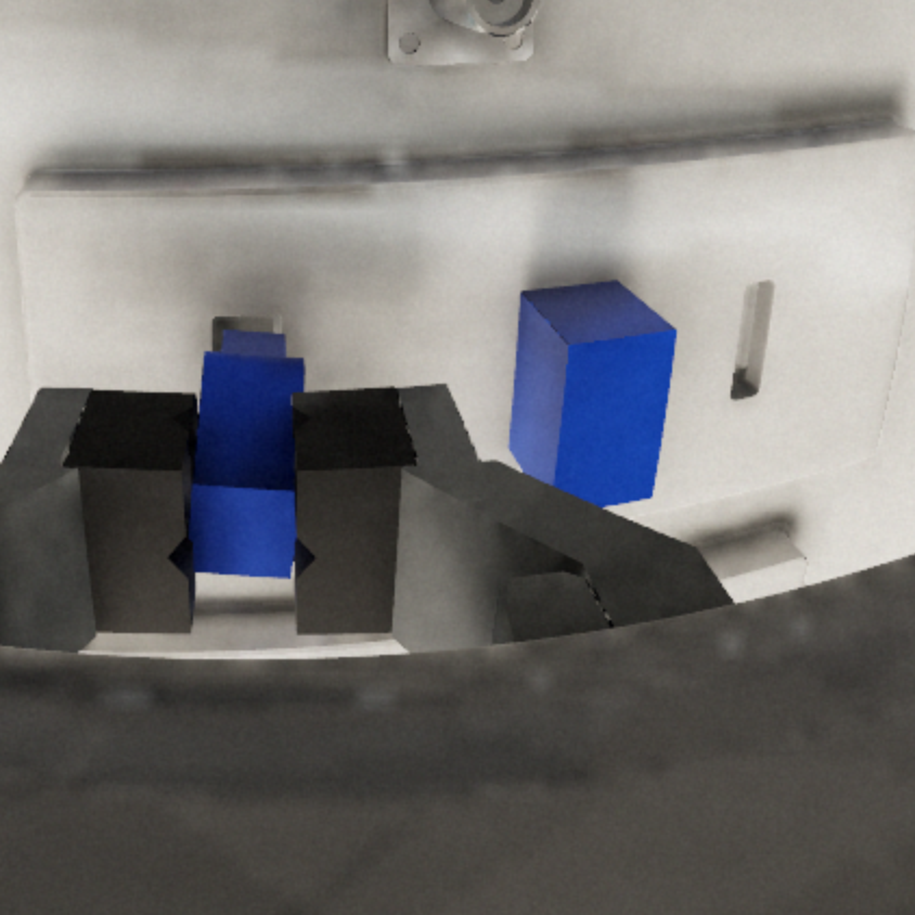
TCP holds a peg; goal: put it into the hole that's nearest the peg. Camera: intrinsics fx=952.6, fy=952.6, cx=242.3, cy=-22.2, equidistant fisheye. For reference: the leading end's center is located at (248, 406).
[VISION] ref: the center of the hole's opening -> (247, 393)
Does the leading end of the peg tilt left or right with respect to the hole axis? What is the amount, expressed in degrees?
right, 4°
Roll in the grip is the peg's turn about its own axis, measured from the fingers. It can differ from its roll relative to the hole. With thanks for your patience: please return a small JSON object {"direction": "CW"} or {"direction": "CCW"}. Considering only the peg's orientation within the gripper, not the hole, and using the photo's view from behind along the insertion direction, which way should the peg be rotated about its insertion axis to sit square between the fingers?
{"direction": "CCW"}
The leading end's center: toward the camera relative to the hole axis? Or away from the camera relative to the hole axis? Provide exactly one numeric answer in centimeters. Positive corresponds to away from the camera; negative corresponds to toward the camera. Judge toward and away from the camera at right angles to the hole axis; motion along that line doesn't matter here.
0.0
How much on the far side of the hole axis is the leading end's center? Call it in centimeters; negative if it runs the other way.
0.0
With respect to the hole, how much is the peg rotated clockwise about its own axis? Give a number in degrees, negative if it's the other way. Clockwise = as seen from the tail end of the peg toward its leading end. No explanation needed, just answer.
+5
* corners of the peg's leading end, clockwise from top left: (223, 329), (285, 333), (271, 477), (212, 473)
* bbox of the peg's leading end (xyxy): [212, 329, 285, 477]
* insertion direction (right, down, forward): [-0.04, -0.04, 1.00]
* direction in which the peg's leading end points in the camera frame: [0.02, -0.03, 1.00]
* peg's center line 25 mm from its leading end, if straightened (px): (261, 536)
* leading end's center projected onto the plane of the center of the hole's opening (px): (246, 394)
